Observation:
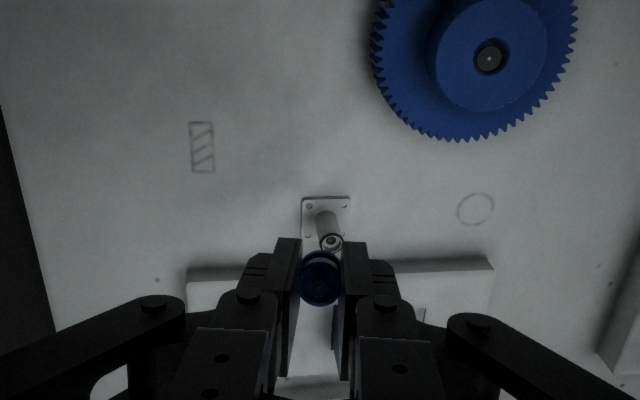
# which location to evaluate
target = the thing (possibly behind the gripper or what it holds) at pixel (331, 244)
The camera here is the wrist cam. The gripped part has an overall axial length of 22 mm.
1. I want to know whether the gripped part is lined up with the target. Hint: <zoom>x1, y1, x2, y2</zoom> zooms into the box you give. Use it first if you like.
<zoom>190, 190, 400, 400</zoom>
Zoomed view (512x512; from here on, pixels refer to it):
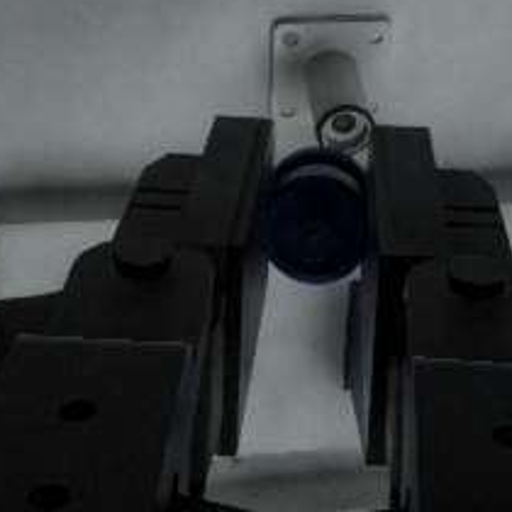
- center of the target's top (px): [346, 132]
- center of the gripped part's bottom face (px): [319, 200]
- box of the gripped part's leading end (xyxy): [263, 145, 375, 255]
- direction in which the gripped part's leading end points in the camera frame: [0.03, -0.10, 0.99]
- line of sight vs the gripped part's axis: 13°
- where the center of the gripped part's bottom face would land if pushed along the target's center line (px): [299, 106]
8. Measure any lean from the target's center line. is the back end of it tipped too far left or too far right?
left
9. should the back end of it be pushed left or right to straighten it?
right
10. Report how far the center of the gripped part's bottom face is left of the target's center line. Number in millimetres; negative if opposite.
5.4
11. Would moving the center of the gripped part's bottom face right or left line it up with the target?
right
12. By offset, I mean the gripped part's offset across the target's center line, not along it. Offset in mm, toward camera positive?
5.9 mm
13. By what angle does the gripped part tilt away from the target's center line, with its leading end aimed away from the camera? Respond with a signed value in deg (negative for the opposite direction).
25
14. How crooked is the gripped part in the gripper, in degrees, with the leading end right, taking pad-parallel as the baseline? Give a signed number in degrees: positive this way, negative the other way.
0
